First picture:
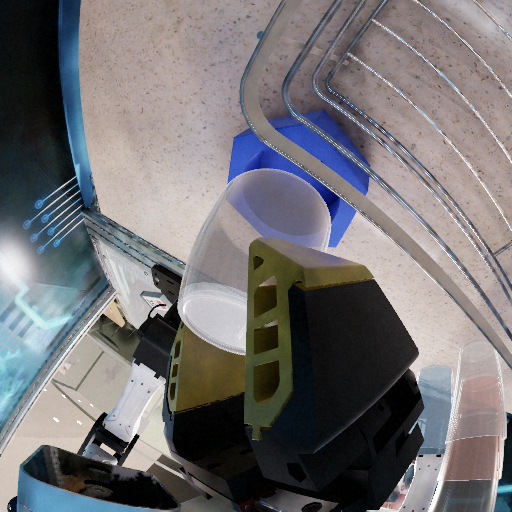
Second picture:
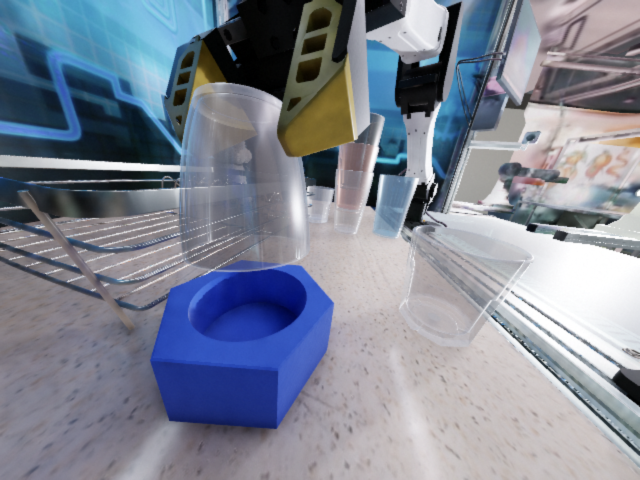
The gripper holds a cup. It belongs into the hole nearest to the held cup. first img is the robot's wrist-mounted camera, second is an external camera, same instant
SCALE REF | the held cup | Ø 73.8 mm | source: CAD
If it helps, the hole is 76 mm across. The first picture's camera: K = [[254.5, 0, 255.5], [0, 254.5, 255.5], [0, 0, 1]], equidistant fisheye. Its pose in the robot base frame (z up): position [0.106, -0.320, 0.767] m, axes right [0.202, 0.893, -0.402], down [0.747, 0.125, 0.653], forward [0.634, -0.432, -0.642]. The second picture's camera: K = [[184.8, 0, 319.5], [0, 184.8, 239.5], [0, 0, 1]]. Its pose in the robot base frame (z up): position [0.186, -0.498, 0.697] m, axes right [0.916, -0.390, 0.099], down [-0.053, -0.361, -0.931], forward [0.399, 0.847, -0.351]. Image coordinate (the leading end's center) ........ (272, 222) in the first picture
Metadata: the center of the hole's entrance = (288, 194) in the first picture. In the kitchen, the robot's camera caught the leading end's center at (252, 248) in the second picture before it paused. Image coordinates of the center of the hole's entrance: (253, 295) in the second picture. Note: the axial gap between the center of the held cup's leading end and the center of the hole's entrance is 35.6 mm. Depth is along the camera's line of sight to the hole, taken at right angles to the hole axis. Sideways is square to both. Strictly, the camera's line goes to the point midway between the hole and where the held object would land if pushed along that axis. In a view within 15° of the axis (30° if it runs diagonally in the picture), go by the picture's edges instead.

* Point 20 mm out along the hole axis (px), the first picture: (279, 208)
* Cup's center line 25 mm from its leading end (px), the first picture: (261, 247)
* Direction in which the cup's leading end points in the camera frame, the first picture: [0.29, -0.66, 0.70]
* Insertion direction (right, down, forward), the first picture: [0.40, -0.65, 0.64]
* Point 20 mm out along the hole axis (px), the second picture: (252, 270)
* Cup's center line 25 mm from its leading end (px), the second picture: (250, 209)
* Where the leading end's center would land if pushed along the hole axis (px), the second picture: (254, 294)
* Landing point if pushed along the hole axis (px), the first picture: (289, 195)

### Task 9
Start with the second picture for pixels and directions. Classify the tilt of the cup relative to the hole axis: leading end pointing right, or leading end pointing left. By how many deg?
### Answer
1° right

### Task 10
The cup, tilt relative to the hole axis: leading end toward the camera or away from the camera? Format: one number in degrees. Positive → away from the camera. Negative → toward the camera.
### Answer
-7

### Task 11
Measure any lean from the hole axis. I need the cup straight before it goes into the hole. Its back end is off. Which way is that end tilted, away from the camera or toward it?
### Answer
Away from the camera.

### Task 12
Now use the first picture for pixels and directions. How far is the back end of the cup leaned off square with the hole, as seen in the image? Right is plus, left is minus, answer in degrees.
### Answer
6°

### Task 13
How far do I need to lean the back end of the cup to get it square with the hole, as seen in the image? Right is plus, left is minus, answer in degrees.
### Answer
-6°
